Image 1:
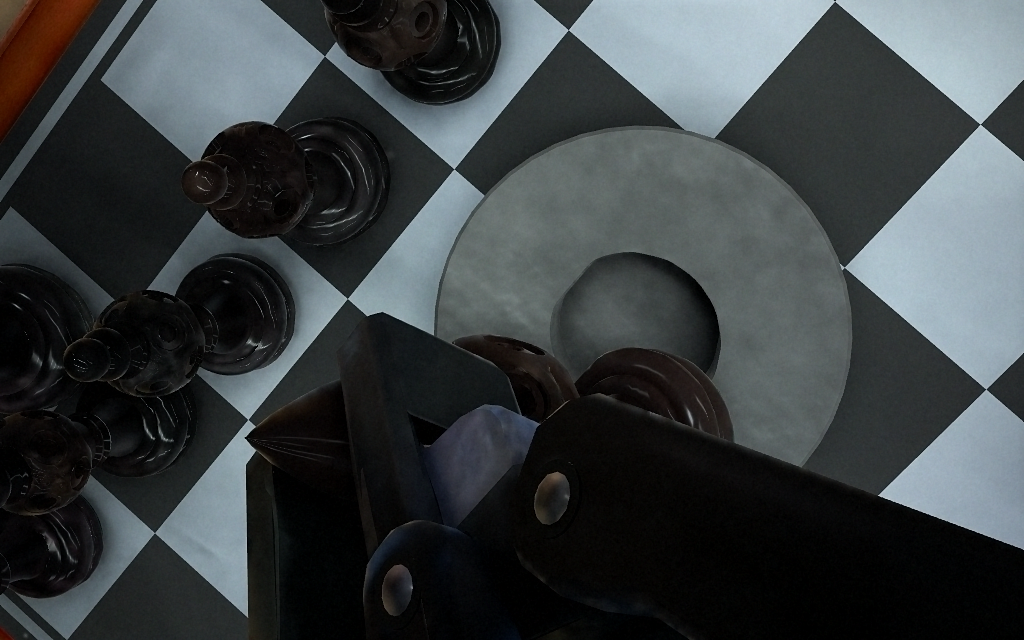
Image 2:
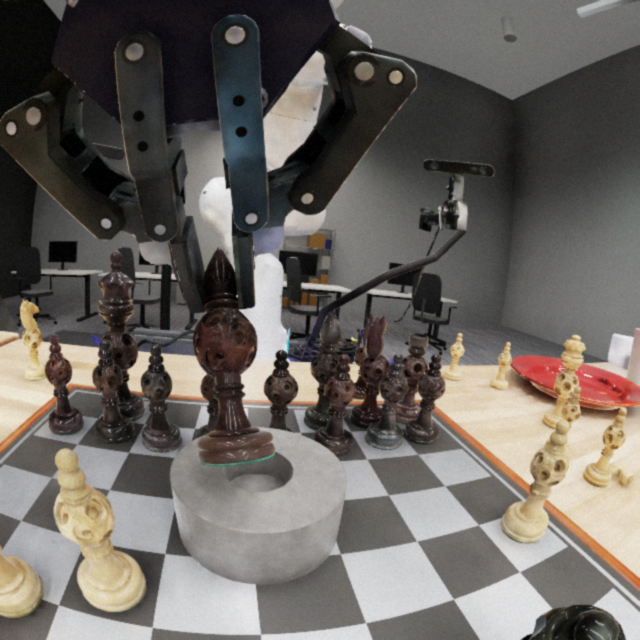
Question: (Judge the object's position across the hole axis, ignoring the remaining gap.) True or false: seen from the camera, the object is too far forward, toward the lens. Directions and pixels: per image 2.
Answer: True
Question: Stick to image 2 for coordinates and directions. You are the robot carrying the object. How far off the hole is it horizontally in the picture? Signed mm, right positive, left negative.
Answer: -8.7 mm
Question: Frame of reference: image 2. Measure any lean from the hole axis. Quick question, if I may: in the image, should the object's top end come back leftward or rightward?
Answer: It should come back 9° rightward.
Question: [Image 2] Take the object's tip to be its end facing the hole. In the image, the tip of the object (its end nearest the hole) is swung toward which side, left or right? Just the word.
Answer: right
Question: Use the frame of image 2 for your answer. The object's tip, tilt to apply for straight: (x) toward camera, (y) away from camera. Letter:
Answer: y
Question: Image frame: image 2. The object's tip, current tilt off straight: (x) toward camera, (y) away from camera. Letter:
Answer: x
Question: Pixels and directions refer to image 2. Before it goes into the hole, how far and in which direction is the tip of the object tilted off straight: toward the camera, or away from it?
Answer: 28° toward the camera
